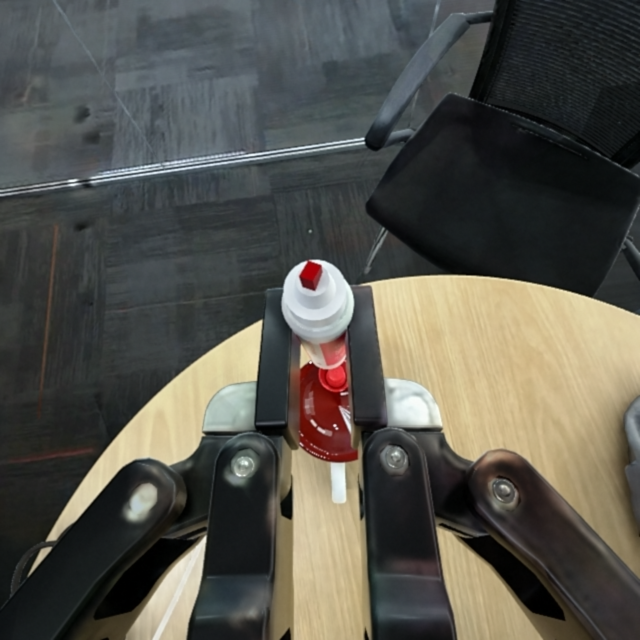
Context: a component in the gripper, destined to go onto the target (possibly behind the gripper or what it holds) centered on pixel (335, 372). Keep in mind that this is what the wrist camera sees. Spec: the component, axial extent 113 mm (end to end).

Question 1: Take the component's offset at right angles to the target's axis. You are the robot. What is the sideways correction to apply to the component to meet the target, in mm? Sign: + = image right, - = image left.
+3.5 mm

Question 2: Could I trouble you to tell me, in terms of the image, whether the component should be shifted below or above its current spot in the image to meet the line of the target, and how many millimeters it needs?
Below, 6.0 mm

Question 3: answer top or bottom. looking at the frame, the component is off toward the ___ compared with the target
top

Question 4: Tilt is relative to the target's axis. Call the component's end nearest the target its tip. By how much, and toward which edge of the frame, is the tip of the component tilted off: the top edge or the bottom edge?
6° toward the top edge

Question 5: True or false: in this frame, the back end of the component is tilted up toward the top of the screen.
False

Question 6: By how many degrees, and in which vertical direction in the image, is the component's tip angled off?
6° up
